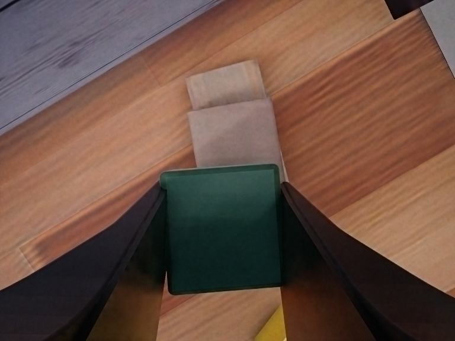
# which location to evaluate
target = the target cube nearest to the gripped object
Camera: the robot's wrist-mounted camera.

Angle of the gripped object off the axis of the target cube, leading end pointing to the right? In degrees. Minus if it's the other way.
0
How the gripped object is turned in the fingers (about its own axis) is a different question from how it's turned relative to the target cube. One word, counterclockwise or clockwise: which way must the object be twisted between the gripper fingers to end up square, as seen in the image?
clockwise
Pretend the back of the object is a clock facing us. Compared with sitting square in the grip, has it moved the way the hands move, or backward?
It has moved backward, 6°.
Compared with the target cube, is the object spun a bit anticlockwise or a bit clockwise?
clockwise
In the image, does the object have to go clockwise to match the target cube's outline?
No.
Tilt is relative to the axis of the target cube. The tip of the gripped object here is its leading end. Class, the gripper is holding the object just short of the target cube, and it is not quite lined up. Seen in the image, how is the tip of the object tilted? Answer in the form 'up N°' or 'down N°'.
down 5°
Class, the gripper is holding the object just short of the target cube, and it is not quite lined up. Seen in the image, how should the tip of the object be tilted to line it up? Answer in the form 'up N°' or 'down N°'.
up 5°
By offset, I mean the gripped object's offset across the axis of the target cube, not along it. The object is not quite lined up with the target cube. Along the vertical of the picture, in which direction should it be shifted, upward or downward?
Upward
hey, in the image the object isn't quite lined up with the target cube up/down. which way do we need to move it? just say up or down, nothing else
up
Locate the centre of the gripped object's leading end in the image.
(221, 216)
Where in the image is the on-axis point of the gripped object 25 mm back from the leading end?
(223, 229)
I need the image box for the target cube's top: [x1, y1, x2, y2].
[186, 95, 286, 200]
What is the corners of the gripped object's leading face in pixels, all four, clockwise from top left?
(168, 169), (266, 162), (273, 262), (176, 270)
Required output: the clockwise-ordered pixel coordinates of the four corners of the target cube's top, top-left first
(186, 111), (271, 95), (286, 185), (202, 200)
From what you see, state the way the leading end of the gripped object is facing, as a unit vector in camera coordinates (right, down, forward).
[-0.03, -0.03, 1.00]
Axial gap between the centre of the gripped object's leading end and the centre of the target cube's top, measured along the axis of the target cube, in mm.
Hard to tell when looking along the axis: roughly 14 to 32 mm. A side view would settle it.
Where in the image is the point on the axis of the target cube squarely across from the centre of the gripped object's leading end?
(240, 154)
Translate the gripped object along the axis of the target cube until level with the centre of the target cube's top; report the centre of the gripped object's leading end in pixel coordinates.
(220, 202)
